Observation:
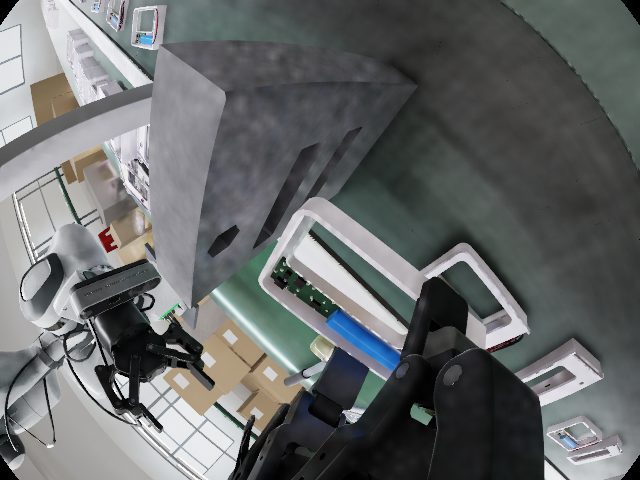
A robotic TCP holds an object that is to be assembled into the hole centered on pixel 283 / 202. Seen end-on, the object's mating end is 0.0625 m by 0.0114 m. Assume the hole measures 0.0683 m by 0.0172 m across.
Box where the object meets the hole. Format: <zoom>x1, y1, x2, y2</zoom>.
<zoom>160, 90, 480, 410</zoom>
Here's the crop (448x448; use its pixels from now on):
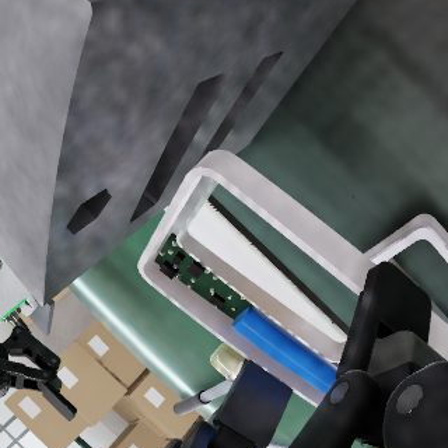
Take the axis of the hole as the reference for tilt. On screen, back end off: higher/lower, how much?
Higher, 6°
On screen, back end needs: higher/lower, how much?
Lower, 6°
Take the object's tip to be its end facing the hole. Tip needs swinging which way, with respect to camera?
Away from the camera.
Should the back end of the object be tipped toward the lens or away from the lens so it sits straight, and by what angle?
Toward the lens, 4°
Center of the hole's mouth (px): (172, 157)
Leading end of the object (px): (167, 215)
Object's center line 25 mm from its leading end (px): (230, 263)
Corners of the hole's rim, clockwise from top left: (198, 82), (234, 68), (157, 203), (127, 225)
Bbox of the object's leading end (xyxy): [135, 145, 211, 267]
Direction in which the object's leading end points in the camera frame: [-0.80, -0.60, 0.00]
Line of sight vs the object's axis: 84 degrees
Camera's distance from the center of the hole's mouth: 12.0 cm
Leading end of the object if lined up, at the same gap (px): (198, 182)
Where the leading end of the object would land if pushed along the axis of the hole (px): (141, 189)
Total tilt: 7 degrees
